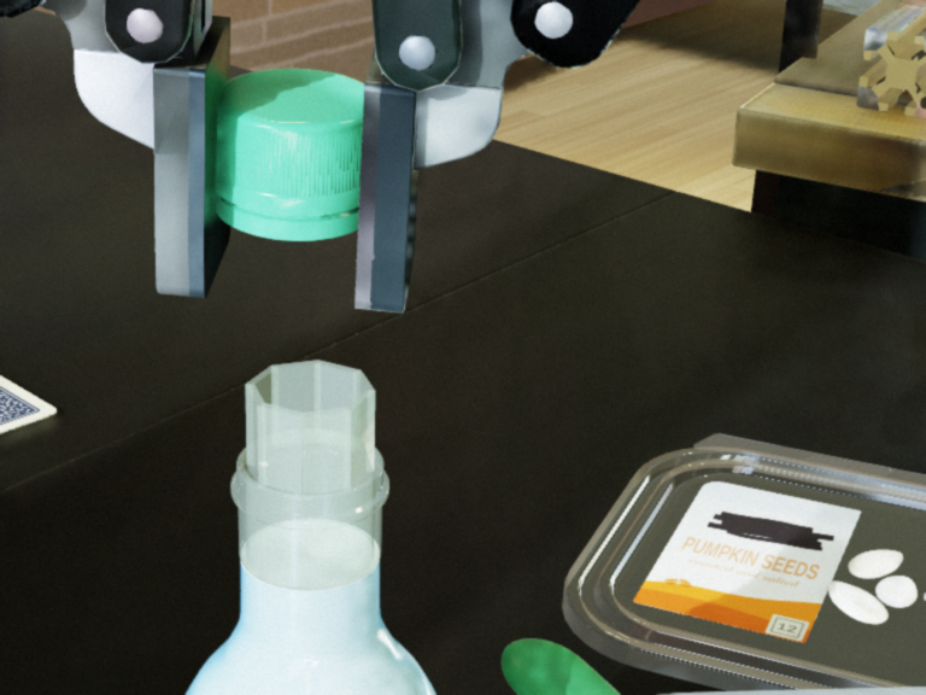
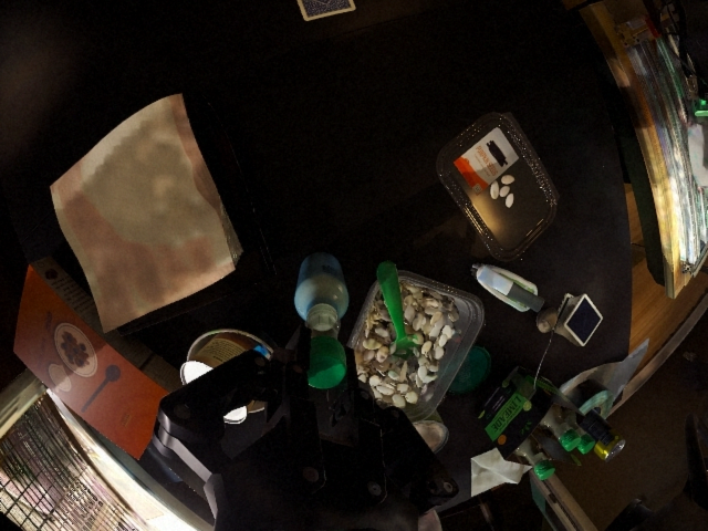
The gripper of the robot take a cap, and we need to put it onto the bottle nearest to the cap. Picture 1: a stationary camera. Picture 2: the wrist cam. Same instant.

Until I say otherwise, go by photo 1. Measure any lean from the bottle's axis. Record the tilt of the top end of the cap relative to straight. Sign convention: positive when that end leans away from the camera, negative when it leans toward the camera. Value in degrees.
-4°
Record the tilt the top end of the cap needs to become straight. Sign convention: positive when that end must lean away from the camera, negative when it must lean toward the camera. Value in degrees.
4°
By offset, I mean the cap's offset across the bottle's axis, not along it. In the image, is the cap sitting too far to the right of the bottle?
No
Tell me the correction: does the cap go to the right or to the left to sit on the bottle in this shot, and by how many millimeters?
To the right, 2 millimeters
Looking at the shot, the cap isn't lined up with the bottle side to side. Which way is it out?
Left
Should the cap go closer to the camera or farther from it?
Closer
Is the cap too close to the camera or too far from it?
Too far
